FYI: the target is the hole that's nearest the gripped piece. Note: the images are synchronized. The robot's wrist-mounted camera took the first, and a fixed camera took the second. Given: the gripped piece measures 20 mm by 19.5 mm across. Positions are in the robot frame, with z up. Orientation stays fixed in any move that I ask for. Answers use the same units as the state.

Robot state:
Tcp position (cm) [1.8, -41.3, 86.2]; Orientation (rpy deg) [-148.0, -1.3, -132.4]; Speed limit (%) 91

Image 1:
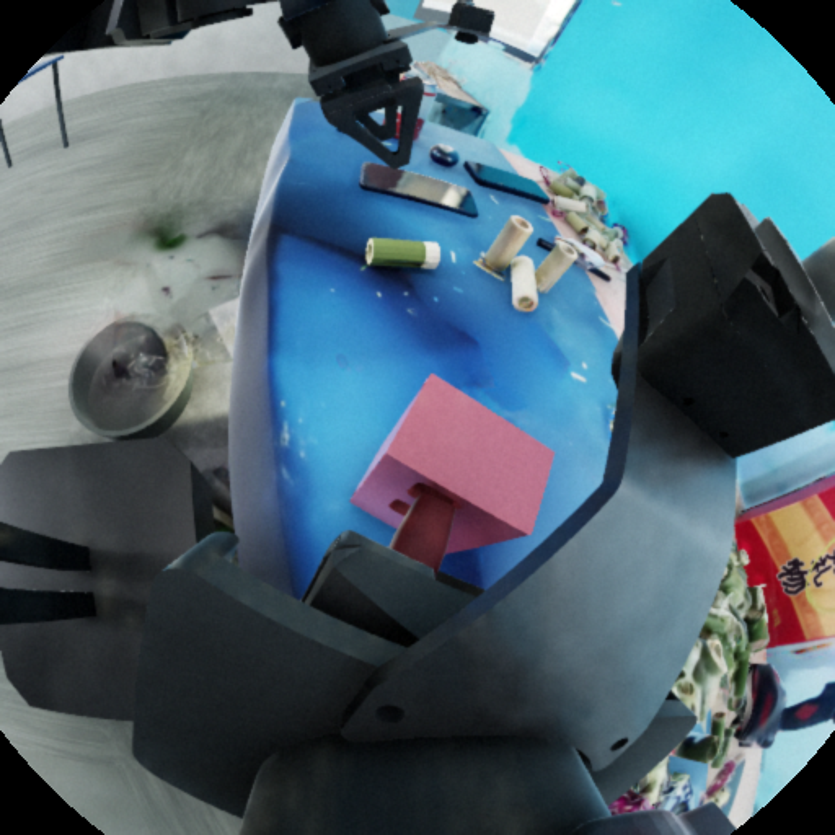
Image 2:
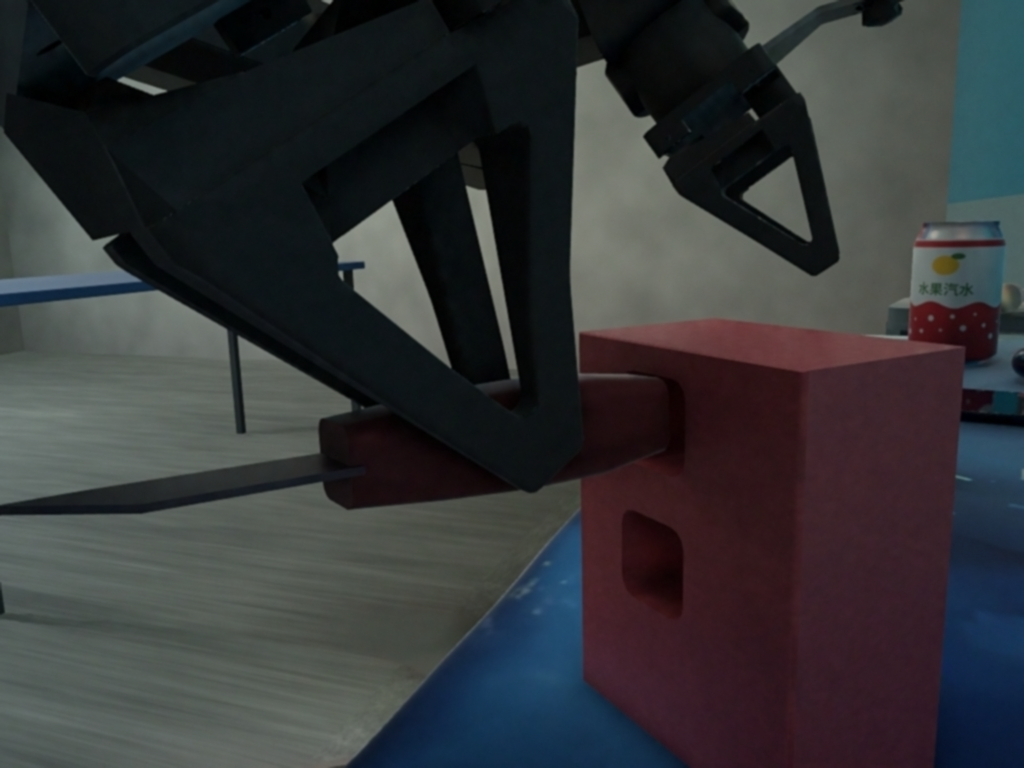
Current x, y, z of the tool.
[1.8, -41.3, 86.2]
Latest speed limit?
91%
